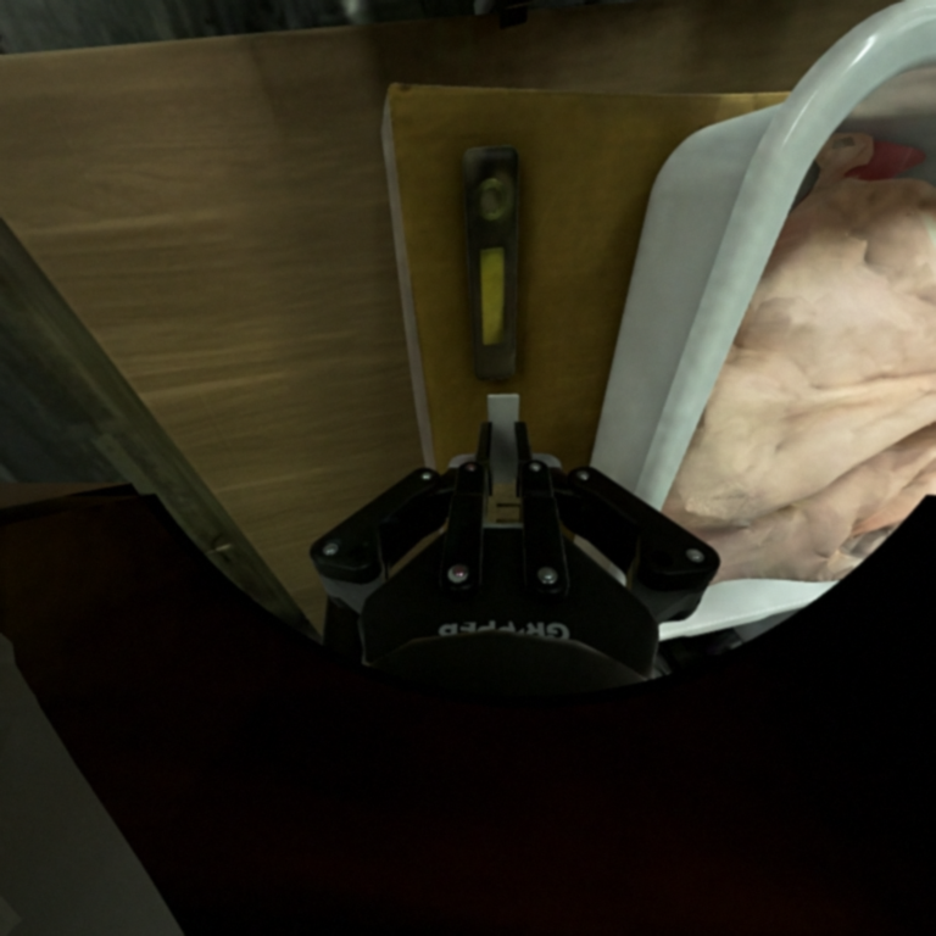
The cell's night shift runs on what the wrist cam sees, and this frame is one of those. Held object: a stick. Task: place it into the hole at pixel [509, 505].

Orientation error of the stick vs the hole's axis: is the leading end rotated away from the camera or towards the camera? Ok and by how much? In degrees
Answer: Towards, 3°
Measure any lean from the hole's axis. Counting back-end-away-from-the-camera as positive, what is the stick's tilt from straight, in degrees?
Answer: 3 degrees
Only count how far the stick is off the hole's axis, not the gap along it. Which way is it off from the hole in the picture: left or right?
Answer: Left
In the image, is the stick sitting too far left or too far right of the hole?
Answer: Left
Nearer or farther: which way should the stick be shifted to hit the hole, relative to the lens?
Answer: Farther
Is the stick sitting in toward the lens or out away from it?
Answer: in
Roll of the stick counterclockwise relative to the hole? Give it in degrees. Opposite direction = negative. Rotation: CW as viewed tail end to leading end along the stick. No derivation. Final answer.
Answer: 0
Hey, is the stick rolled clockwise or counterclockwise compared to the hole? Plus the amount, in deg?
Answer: 0°
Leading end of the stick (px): (503, 482)
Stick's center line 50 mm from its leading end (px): (503, 405)
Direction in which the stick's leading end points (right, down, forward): [0.06, 0.80, 0.60]
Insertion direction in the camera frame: [0.06, 0.76, 0.64]
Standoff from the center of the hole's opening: 21.7 mm
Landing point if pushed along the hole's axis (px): (503, 508)
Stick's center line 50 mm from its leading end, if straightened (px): (504, 408)
